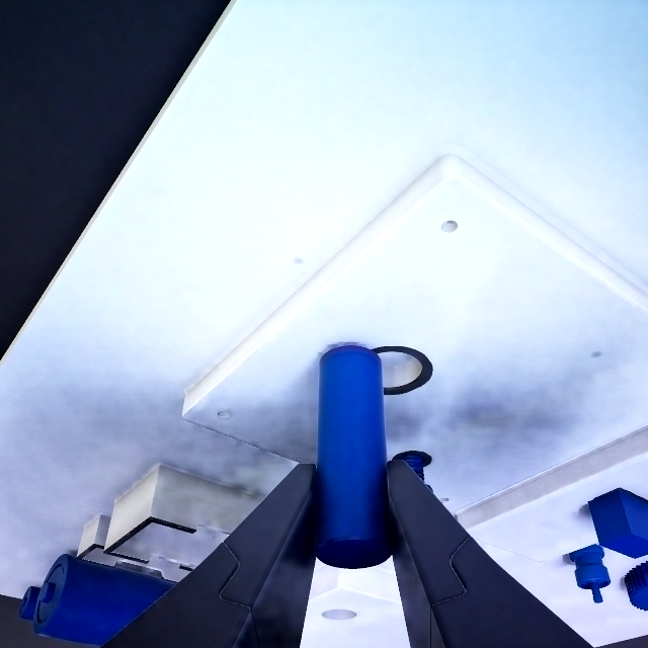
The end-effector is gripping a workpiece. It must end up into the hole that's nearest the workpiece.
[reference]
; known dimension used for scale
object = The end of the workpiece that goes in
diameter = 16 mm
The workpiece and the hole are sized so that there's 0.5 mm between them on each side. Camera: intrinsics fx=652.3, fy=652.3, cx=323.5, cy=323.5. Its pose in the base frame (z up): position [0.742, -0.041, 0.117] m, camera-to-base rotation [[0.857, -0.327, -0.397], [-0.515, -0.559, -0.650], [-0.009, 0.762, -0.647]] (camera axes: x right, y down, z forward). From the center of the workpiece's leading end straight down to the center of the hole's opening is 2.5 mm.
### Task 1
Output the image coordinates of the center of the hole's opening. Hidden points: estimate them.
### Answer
[390, 371]

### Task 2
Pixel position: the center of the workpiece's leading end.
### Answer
[350, 363]

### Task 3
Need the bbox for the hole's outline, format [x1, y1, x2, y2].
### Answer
[357, 351, 422, 390]

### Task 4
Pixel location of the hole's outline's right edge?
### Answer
[422, 370]

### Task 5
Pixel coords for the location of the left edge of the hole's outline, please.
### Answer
[357, 373]

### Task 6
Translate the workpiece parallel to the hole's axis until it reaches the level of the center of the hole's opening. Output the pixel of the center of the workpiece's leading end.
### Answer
[350, 356]

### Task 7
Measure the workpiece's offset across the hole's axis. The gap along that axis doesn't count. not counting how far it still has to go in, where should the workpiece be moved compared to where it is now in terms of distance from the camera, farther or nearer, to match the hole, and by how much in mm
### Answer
farther, 7 mm

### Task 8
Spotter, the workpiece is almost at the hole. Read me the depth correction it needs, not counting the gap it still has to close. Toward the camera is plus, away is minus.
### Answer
-7 mm

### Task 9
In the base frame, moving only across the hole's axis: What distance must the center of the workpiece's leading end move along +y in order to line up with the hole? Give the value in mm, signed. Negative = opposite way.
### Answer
-11

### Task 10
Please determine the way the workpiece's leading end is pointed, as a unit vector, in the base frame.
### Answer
[-0.01, -0.02, -1.00]

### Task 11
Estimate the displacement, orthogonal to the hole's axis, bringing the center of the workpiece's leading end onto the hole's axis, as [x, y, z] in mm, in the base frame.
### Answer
[5.8, -11.2, 0.0]

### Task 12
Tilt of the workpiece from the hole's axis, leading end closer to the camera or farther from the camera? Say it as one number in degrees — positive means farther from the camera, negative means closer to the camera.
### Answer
1

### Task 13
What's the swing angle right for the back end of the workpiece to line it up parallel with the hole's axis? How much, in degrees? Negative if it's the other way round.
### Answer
0

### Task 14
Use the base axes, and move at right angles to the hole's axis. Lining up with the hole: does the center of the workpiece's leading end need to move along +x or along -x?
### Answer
+x
